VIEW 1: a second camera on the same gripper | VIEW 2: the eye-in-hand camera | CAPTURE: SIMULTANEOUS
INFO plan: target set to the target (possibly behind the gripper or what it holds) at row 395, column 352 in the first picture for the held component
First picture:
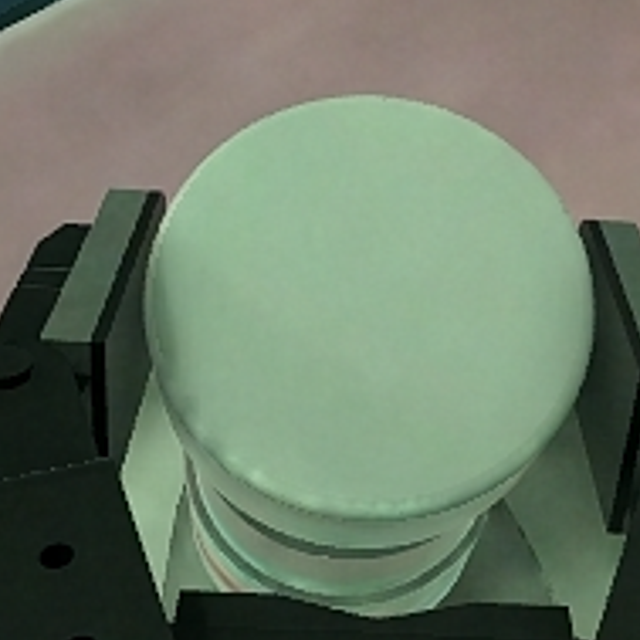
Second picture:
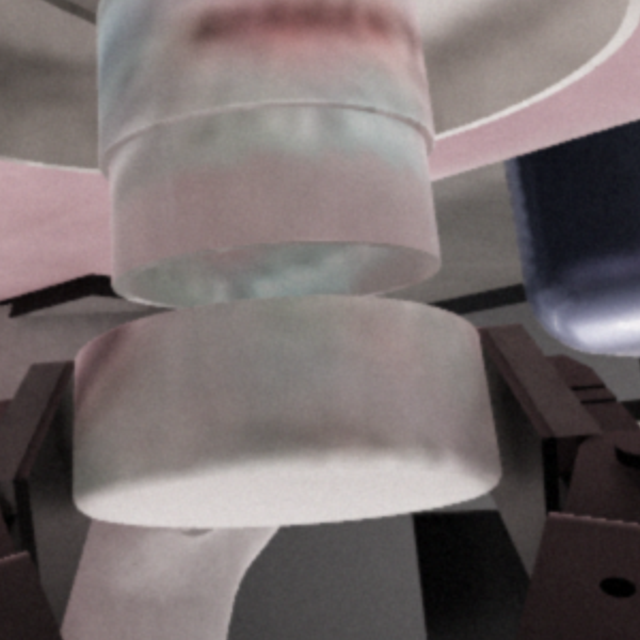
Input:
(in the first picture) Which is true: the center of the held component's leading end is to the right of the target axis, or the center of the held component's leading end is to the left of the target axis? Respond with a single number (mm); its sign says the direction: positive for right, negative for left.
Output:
0.4

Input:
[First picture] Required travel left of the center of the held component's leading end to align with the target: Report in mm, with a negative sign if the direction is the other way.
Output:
0.4

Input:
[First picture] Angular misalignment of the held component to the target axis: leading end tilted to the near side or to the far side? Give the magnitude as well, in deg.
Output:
Far side, 7°

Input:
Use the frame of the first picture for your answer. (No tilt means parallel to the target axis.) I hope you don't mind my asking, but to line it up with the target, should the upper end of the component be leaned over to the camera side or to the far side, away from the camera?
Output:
Far side

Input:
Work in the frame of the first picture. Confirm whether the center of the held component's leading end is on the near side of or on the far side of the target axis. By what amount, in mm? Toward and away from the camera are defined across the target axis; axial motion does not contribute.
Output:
Far side, 4.3 mm

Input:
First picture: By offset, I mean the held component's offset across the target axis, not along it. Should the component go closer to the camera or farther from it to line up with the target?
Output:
Closer
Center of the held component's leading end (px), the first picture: [364, 337]
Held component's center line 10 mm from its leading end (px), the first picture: [369, 311]
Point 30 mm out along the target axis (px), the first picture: [368, 291]
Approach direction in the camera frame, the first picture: [-0.11, 0.59, 0.80]
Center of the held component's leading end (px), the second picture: [276, 356]
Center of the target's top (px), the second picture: [275, 281]
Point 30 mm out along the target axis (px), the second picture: [294, 514]
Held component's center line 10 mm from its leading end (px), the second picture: [281, 430]
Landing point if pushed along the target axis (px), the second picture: [270, 287]
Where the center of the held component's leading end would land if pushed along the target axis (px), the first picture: [359, 368]
